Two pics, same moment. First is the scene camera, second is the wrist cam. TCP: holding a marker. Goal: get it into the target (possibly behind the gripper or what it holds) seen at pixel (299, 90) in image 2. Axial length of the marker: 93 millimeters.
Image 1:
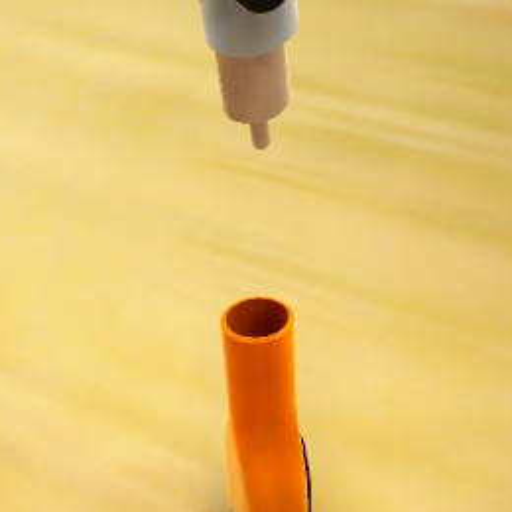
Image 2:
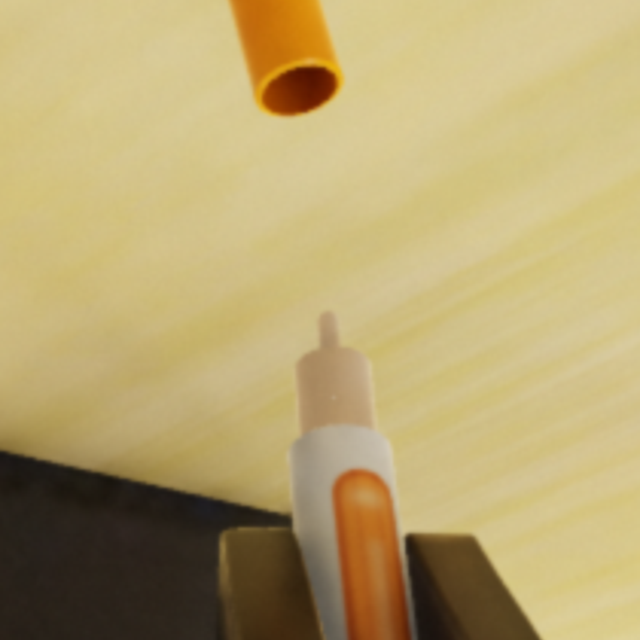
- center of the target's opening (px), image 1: [256, 317]
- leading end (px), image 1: [262, 147]
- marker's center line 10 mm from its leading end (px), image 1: [253, 82]
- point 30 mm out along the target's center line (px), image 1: [246, 129]
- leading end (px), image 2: [327, 312]
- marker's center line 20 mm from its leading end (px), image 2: [341, 470]
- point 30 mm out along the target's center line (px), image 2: [360, 311]
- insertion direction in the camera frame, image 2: [-0.13, -0.87, 0.48]
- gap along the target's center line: 29.0 mm
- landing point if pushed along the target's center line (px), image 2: [270, 99]
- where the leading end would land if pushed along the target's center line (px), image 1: [270, 330]

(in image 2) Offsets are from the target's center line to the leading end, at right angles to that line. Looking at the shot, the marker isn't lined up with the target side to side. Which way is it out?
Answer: Left

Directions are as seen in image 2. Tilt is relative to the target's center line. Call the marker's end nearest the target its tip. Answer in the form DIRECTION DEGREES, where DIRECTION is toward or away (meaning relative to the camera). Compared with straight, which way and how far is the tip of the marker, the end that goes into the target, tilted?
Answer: away 8.8

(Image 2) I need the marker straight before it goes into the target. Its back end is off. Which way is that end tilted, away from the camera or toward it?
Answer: Toward the camera.

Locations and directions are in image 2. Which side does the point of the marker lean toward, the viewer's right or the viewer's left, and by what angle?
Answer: The viewer's right, 7.4°

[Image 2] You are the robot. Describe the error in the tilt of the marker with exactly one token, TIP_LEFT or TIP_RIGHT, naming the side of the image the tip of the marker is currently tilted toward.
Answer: TIP_RIGHT

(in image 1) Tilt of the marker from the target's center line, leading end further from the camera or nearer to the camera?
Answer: further

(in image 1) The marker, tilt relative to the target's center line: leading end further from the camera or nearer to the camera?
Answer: further
